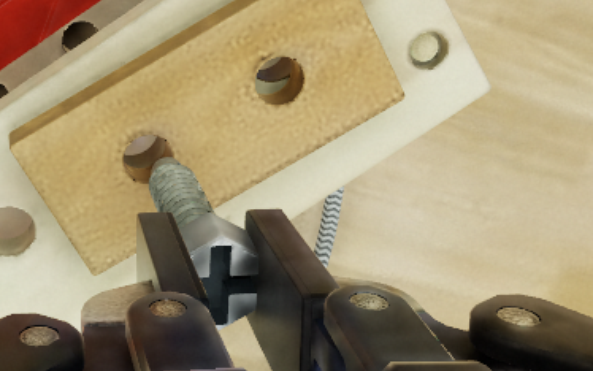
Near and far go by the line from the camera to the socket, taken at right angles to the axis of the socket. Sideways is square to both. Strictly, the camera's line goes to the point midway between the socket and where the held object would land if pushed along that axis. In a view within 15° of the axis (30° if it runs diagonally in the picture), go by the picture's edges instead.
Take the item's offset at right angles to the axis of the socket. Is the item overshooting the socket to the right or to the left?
right

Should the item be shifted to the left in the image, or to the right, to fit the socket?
It should be shifted to the left.

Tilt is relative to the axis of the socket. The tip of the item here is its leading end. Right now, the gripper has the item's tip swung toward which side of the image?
Right

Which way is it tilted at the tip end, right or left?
right

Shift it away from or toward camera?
Toward

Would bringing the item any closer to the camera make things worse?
No
